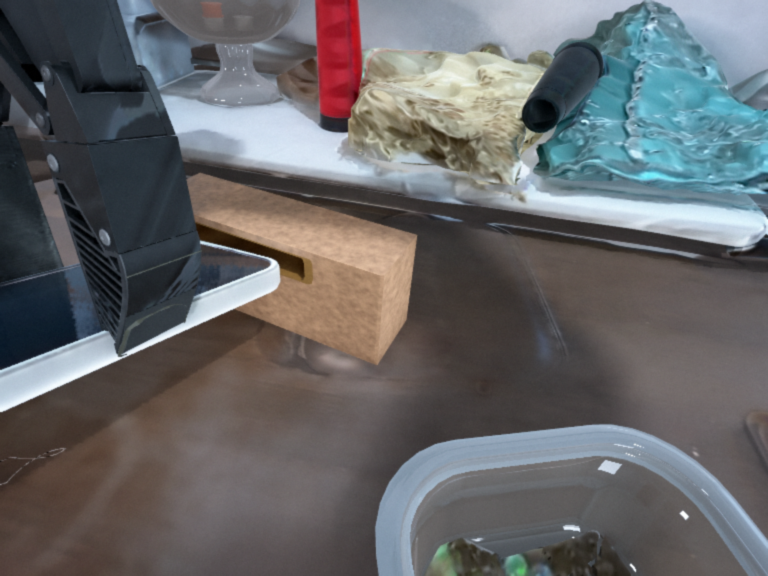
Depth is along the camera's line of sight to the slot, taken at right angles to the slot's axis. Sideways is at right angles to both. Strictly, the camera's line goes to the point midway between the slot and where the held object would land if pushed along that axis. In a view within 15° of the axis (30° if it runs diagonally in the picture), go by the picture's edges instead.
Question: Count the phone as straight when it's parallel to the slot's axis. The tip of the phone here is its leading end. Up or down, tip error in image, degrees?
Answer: Down 14°

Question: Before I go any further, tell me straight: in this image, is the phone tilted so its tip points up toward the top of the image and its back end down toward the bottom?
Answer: No

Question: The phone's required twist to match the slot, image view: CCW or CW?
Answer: CW

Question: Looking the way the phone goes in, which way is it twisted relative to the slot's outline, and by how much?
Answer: Counterclockwise, 9°

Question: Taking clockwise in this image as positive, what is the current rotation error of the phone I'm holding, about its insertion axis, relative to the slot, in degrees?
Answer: -9°

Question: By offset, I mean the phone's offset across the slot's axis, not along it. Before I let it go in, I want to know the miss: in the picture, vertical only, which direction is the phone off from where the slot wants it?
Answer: Down
